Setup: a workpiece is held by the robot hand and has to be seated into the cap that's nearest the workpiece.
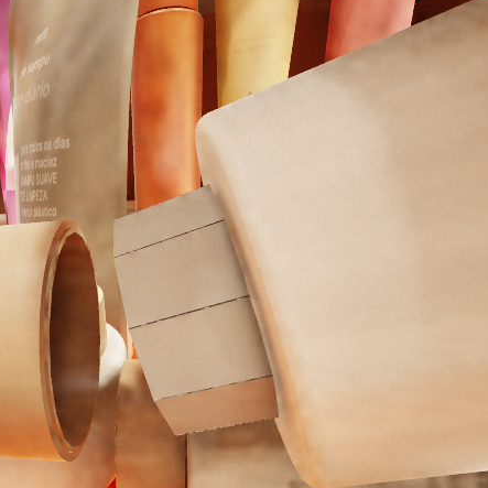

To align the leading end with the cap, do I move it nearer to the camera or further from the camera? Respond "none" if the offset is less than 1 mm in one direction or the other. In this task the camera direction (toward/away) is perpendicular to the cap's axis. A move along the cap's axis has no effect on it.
further

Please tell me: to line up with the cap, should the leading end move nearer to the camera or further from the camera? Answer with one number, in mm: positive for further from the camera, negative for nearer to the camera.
+4.1

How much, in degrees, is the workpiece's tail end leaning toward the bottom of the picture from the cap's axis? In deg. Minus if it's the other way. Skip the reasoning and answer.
-14

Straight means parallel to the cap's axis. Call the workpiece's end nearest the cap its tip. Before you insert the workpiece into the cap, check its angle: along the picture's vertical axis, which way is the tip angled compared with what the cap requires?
Down

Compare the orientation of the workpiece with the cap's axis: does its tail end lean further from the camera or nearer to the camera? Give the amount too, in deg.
nearer, 9°

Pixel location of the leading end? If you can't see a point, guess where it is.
[153, 322]

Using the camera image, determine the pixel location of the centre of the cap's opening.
[82, 336]

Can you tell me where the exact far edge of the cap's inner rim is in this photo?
[100, 334]

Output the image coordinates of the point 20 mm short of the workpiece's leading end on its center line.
[269, 291]

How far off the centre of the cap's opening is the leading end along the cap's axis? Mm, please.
14.4 mm

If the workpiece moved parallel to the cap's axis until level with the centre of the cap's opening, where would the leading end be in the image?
[76, 323]

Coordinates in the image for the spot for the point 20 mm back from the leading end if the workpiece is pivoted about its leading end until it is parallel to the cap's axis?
[270, 320]
